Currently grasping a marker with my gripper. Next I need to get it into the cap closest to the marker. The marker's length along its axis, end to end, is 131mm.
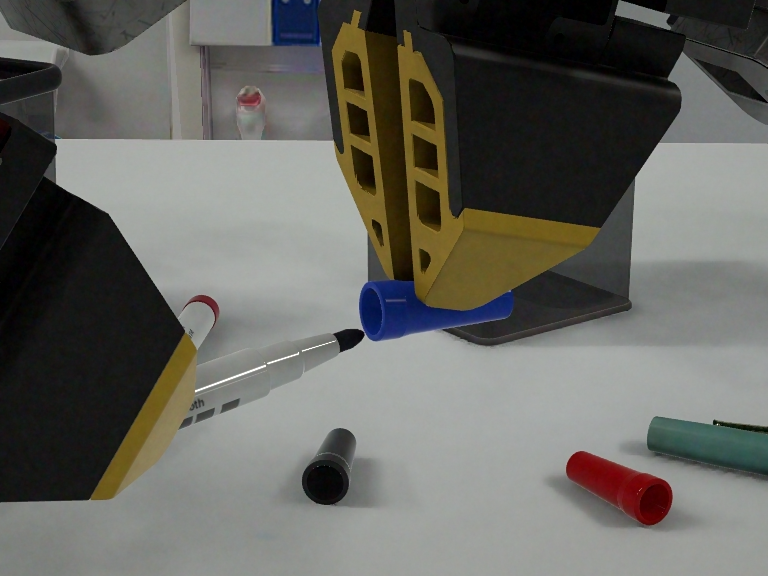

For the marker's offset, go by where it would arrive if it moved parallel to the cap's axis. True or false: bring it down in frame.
False
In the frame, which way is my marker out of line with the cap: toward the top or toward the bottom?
bottom
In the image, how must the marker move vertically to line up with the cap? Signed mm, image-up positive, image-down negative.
+5 mm
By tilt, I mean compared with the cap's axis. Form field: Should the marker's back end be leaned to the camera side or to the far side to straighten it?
The back end should be leaned 8° to the far side.
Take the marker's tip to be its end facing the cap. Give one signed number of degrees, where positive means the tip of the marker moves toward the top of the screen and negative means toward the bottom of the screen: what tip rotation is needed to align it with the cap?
-12
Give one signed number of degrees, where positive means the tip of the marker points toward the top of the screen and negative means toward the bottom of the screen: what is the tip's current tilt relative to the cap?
12
